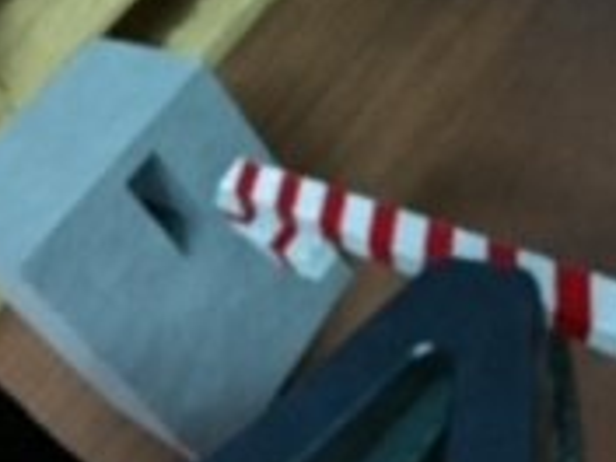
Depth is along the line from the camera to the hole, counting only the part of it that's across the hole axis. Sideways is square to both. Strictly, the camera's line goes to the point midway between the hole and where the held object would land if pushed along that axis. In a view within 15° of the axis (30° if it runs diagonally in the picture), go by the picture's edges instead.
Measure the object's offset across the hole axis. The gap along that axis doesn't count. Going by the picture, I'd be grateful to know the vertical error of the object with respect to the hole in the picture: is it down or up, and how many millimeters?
Up, 5.3 mm
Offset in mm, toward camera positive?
12.2 mm
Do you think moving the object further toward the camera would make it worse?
Yes
